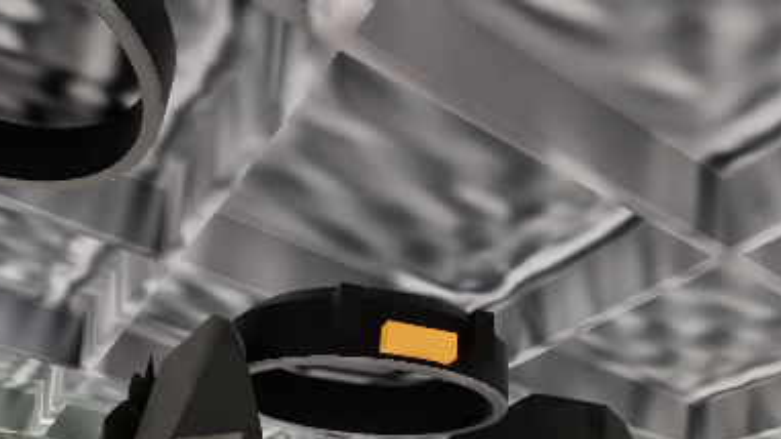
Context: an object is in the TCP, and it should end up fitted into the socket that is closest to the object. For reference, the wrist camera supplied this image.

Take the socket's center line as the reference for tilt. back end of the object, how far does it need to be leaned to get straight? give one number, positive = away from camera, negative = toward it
-8°
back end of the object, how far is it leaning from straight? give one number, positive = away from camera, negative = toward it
+8°
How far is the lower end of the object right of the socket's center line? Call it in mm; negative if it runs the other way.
-10
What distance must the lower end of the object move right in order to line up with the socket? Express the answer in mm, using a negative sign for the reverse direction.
+10
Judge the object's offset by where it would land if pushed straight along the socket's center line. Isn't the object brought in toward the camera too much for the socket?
No
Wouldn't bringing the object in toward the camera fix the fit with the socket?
Yes
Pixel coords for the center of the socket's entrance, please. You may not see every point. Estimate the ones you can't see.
[433, 257]
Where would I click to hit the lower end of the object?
[368, 336]
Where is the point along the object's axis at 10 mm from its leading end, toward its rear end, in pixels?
[364, 393]
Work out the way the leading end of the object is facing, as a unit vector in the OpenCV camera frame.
[0.06, -0.95, 0.30]
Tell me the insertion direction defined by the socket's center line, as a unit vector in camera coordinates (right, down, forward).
[0.07, -0.90, 0.43]
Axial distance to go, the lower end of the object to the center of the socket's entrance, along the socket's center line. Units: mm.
9 mm
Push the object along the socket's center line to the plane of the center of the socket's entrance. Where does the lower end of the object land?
[372, 288]
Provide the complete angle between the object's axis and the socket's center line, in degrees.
8
